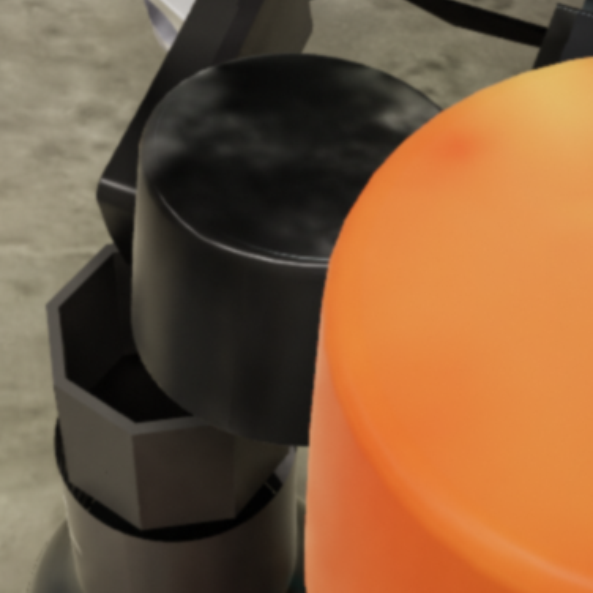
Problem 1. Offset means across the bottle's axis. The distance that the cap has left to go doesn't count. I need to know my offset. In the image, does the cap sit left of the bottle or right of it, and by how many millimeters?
Right of it, 13.1 mm
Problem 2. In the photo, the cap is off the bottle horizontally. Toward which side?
The right side
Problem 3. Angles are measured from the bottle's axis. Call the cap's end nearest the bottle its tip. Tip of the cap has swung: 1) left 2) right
1
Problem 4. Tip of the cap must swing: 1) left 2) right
2
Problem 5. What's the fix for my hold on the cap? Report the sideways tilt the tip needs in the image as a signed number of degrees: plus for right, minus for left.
4.6°
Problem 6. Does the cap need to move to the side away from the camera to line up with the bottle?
Yes
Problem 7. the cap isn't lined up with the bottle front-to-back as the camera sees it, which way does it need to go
back, away from the camera
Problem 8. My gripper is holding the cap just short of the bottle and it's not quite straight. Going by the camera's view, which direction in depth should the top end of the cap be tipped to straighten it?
Toward the camera
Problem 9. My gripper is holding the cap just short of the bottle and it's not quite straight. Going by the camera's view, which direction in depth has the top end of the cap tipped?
Away from the camera
